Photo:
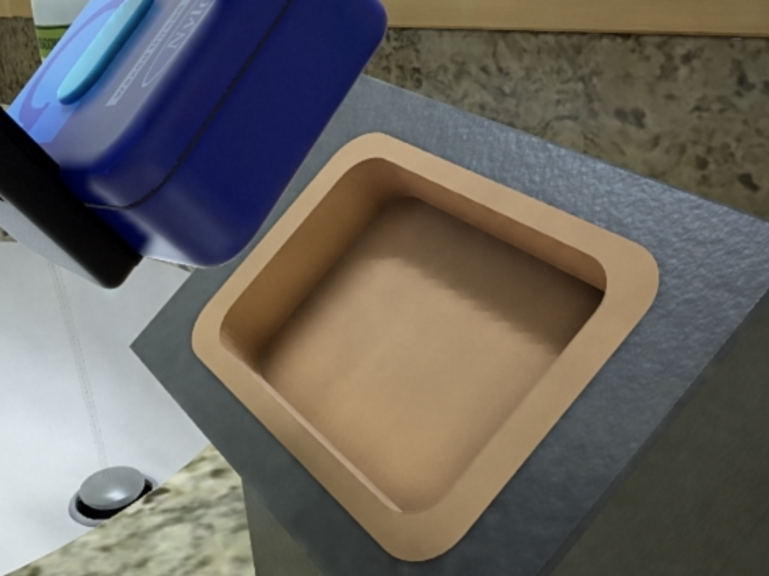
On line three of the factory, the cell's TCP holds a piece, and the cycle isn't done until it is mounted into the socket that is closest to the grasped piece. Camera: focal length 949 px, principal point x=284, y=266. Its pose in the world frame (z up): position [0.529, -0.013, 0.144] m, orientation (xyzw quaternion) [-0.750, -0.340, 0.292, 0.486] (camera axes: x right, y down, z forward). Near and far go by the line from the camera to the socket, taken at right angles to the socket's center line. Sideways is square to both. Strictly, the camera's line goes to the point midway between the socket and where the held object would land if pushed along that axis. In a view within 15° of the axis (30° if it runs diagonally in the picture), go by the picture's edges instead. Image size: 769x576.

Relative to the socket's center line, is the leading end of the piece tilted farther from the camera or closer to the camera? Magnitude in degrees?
Closer, 8°

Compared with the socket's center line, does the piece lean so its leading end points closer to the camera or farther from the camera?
Closer

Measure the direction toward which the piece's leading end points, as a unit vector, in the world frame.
[0.15, 0.62, -0.77]

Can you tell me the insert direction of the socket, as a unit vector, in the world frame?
[0.00, 0.63, -0.78]

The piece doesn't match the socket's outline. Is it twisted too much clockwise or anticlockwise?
anticlockwise

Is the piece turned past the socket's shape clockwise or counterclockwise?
counterclockwise

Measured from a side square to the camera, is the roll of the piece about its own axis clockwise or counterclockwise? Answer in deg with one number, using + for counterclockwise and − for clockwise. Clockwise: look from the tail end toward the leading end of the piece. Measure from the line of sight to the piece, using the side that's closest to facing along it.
19

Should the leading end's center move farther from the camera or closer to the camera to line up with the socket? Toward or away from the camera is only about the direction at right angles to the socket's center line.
Closer

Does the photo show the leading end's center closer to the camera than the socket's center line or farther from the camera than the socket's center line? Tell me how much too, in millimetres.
Farther, 6.7 mm
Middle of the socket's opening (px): x=384, y=307
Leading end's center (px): x=209, y=142
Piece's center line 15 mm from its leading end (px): x=126, y=68
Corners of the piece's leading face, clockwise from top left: x=192, y=54, x=411, y=8, x=235, y=280, x=58, y=242
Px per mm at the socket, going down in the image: 6.5
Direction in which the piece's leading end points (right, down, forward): [0.67, 0.56, 0.49]

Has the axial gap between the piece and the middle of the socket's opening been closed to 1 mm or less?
No
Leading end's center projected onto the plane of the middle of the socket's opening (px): x=360, y=291
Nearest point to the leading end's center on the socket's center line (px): x=231, y=155
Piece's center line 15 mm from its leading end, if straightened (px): x=133, y=68
